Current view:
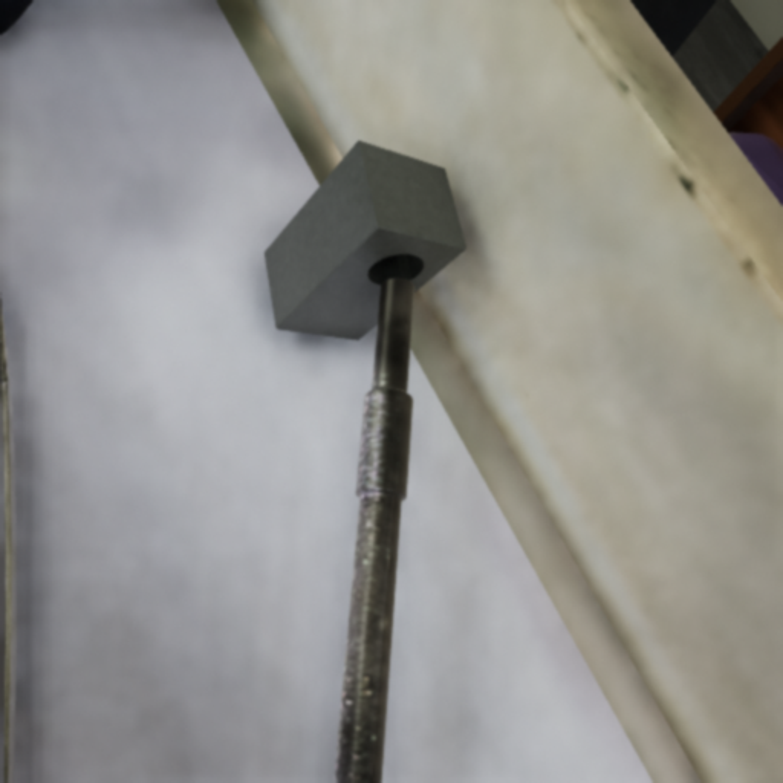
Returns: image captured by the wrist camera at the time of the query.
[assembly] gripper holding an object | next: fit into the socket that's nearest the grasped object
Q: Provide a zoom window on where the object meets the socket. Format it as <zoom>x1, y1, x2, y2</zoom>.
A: <zoom>330, 210, 510, 390</zoom>
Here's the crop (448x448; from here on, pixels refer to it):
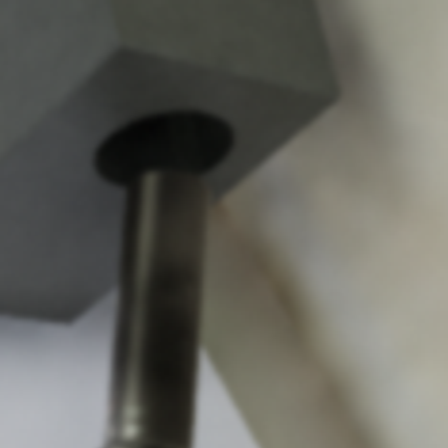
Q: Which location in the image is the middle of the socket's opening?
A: (164, 151)
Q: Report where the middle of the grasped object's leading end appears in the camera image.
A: (169, 191)
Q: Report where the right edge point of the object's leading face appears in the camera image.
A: (211, 190)
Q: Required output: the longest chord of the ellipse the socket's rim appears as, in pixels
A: 143 px
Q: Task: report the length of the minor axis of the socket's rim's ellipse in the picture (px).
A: 72 px
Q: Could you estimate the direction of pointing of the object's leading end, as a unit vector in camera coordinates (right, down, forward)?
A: [0.07, -0.92, 0.39]
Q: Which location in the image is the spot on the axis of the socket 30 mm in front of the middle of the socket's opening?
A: (227, 425)
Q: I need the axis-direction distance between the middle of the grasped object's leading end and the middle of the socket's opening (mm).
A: 3.0 mm
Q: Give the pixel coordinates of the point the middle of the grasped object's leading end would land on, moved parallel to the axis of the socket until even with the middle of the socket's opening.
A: (163, 165)
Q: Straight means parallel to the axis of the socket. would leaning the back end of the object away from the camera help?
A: yes
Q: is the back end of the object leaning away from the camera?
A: no
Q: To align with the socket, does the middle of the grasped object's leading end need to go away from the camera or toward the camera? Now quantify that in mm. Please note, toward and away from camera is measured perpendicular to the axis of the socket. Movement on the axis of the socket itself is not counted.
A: toward, 2.8 mm
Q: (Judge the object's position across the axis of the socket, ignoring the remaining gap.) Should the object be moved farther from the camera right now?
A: No
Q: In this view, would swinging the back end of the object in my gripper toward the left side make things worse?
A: Yes
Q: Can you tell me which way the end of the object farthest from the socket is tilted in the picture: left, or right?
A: Left
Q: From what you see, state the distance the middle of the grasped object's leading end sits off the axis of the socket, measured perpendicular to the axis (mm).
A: 2.8 mm
